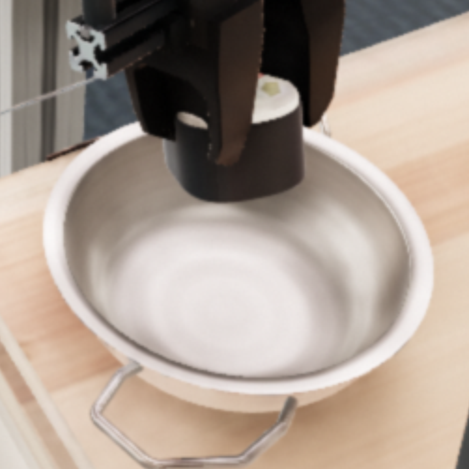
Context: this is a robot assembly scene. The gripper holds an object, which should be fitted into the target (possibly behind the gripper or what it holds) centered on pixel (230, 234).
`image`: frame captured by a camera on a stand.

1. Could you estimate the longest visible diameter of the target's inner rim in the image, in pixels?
353
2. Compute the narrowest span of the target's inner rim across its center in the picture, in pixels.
246
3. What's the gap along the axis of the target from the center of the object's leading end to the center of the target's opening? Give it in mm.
23.0 mm
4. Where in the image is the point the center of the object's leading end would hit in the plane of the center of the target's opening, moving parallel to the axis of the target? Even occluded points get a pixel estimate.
(228, 234)
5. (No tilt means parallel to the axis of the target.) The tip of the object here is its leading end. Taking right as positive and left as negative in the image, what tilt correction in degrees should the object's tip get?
-9°
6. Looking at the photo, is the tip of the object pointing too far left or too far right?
It's pointing too far right.
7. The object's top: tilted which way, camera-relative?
Away from the camera.
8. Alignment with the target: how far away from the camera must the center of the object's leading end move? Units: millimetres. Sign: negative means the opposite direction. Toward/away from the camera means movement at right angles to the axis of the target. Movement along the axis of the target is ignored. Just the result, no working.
+0.3
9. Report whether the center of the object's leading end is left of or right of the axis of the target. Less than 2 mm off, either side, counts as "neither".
neither
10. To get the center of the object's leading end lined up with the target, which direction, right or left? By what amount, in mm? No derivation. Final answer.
0.5 mm right
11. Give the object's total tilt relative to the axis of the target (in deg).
14
